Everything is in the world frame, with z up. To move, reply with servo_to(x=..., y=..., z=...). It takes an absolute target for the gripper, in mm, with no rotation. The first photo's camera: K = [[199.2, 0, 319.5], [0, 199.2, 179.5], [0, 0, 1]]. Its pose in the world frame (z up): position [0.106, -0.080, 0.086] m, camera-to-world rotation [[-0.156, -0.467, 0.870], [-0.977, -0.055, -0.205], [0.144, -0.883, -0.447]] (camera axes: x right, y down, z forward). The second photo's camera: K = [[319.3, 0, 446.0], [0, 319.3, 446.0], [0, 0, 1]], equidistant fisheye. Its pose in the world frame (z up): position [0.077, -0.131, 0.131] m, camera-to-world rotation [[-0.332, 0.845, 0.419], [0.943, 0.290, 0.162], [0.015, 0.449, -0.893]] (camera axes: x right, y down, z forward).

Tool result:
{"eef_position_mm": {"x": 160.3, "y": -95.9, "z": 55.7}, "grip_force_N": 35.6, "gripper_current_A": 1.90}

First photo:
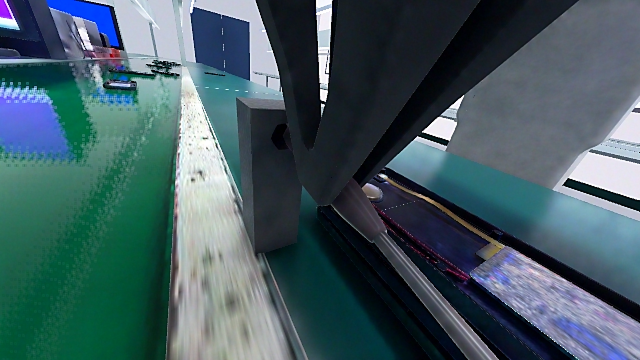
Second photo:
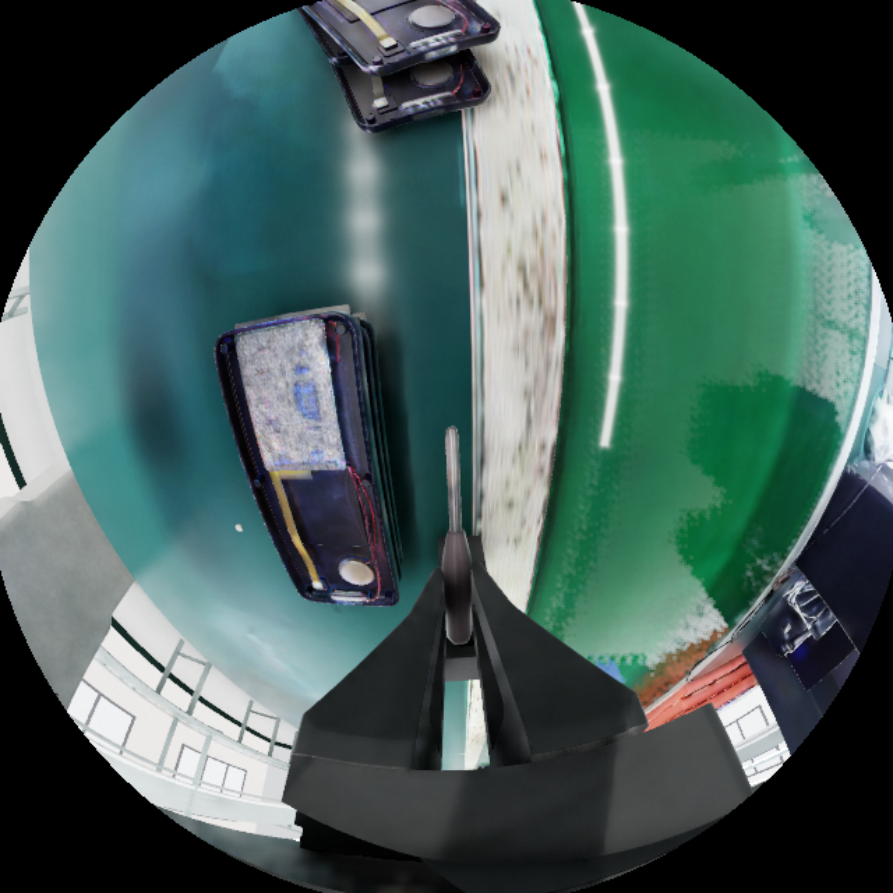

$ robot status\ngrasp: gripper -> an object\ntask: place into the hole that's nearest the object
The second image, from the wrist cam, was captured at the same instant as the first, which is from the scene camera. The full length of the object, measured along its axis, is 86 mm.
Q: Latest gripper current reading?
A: 1.90 A
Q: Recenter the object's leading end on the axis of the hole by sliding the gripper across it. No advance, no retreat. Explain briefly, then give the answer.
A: Now at {"x": 160.3, "y": -95.9, "z": 55.7}
Move by {"x": -1.0, "y": 2.5, "z": -1.8}
x: 160.3 - 1.0 = 159.3
y: -95.9 + 2.5 = -93.4
z: 55.7 - 1.8 = 53.9
So: servo_to(x=159.3, y=-93.4, z=53.9)
